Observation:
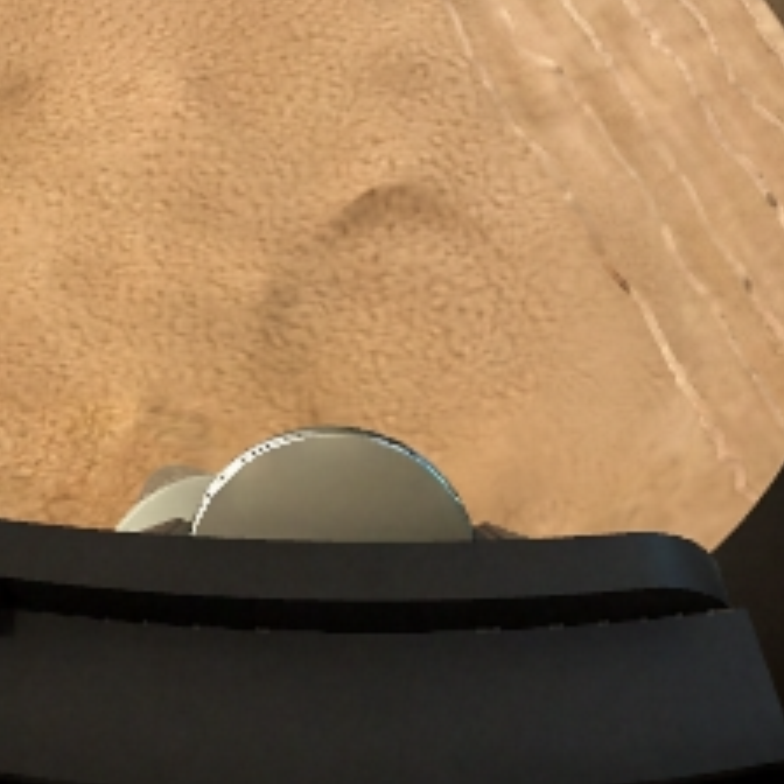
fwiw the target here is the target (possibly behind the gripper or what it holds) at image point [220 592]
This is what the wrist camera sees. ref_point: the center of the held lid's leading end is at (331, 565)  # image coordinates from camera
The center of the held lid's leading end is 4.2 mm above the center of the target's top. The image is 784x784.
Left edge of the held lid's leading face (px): (184, 561)
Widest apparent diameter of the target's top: 252 px
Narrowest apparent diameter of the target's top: 237 px
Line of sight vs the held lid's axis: 6.4°
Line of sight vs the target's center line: 5.1°
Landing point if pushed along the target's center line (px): (330, 567)
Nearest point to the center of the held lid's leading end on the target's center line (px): (218, 591)
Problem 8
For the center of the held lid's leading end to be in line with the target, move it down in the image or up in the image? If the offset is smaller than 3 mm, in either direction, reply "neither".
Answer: Down
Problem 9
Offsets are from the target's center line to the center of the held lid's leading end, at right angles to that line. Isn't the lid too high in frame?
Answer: Yes
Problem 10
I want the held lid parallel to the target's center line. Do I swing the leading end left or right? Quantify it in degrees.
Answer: Unclear from this view: probably between 22.0° left and 10.0° right. I'd look again from closer, or from another side.
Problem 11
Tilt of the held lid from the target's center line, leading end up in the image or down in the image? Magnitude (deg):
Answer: Can't tell exactly from this view: somewhere between 22.0° up and 10.0° down. I'd look again from closer, or from another side.
